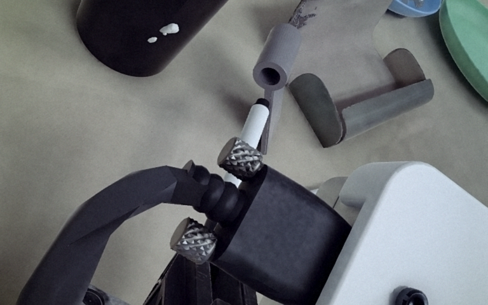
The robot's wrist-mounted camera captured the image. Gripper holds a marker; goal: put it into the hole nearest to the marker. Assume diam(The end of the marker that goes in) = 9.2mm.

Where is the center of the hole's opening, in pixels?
(269, 76)
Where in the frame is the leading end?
(263, 102)
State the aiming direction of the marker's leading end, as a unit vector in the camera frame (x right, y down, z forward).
[0.30, -0.77, 0.56]
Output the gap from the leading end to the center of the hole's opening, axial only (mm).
29.6 mm
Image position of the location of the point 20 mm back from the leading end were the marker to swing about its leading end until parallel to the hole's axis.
(252, 128)
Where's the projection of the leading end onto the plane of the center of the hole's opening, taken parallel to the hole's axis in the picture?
(276, 68)
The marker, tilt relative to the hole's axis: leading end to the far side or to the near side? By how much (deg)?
near side, 8 degrees
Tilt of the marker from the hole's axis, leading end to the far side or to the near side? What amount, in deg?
near side, 8 degrees
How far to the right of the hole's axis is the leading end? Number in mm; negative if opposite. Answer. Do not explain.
2.0
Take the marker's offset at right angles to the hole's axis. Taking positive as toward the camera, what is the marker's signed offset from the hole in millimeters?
+6.9 mm
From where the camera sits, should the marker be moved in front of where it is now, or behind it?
behind
